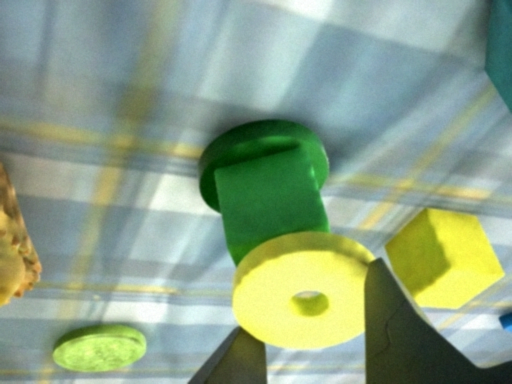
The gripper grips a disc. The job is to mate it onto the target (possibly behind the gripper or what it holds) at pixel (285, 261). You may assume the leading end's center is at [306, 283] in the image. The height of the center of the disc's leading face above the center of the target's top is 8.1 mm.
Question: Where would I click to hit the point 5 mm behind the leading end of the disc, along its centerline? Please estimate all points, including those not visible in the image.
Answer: [307, 297]
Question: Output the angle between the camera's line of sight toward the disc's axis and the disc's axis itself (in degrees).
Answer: 49
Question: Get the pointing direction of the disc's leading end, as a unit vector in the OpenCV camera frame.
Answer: [-0.02, -0.64, 0.77]
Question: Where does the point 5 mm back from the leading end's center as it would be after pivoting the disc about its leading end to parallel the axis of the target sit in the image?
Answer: [310, 298]
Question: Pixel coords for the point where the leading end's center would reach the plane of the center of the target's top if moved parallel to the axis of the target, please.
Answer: [300, 260]
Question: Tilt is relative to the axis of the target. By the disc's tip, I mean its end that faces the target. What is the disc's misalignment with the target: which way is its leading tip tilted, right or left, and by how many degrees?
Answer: Right, 6 degrees
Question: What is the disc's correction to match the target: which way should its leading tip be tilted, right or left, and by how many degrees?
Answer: Left, 6 degrees
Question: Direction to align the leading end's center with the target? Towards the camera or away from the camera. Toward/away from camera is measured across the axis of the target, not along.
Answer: Towards
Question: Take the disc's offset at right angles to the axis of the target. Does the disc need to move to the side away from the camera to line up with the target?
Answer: No
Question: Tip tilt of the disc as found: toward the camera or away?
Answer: As found, the tip is tilted 14° away from the camera.
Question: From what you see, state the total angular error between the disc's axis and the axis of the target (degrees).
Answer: 16
